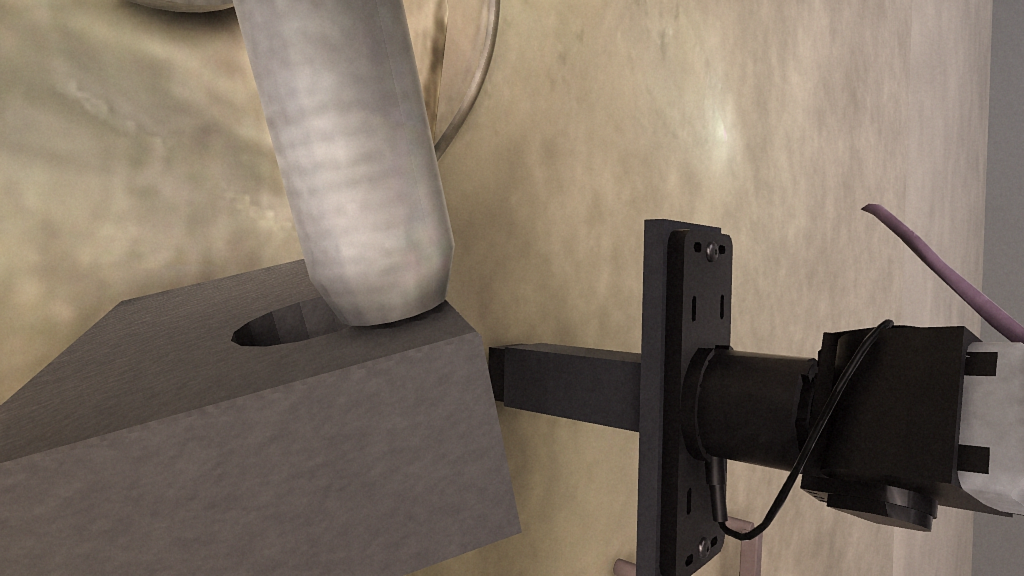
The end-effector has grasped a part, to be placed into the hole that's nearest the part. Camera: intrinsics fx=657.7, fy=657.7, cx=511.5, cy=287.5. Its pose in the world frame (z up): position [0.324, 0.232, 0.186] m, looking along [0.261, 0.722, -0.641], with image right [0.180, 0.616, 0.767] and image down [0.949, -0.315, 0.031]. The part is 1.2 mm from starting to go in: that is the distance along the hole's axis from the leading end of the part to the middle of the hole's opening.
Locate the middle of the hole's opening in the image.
(315, 315)
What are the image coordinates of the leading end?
(394, 306)
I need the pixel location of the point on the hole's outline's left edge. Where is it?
(230, 336)
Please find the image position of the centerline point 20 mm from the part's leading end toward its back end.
(365, 187)
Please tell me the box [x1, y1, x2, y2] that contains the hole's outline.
[231, 289, 396, 346]
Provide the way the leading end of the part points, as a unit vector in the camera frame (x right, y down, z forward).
[0.18, 0.95, 0.26]
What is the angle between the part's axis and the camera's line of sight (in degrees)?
75
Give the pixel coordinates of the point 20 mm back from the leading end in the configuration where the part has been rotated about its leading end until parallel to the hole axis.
(365, 187)
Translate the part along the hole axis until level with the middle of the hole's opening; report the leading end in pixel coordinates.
(395, 313)
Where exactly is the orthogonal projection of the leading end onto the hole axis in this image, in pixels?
(313, 308)
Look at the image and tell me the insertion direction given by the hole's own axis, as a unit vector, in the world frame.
[1.00, 0.00, 0.00]
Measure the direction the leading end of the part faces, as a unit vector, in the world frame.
[1.00, 0.00, 0.00]
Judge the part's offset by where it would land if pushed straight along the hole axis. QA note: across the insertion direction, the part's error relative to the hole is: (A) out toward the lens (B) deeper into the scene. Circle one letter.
A
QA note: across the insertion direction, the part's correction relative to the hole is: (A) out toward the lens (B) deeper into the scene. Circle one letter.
B
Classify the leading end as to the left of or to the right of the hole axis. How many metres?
0.0132 m right
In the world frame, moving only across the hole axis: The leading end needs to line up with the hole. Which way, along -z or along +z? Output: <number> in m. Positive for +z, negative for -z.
-0.0177
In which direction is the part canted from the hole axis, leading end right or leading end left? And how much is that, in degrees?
0°
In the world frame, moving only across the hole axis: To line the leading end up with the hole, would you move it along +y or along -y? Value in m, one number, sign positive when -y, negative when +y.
+0.0039
